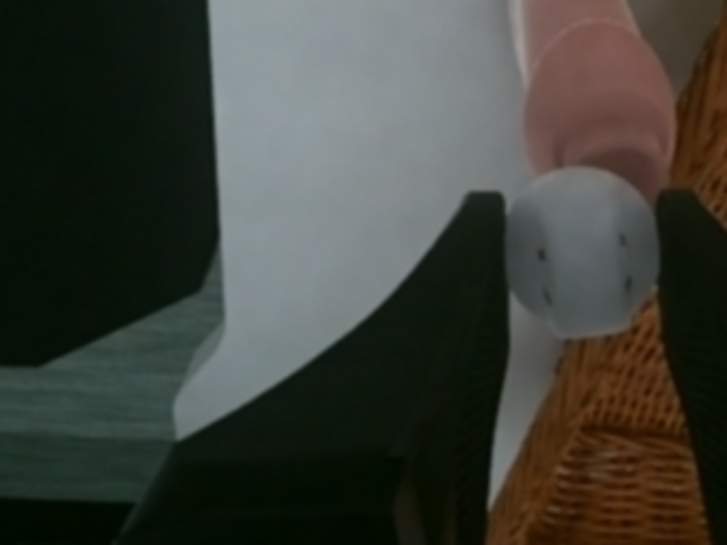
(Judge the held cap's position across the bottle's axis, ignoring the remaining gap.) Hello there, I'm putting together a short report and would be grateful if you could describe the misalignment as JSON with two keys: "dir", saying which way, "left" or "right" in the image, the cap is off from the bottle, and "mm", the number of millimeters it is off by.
{"dir": "left", "mm": 9.9}
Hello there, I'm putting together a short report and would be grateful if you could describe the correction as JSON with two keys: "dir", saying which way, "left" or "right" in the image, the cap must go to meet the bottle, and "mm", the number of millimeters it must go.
{"dir": "right", "mm": 9.9}
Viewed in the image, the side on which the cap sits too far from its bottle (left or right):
Left
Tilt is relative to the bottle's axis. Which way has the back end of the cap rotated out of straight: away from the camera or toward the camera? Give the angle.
Toward the camera, 24.3°
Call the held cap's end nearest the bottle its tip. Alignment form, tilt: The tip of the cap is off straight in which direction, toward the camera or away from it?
The tip is off straight by 24.3° away from the camera.
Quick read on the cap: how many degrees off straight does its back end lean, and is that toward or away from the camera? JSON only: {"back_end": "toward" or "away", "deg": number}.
{"back_end": "toward", "deg": 24.3}
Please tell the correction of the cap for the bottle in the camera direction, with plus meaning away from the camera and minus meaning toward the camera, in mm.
-4.2 mm
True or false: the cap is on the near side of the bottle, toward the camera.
False
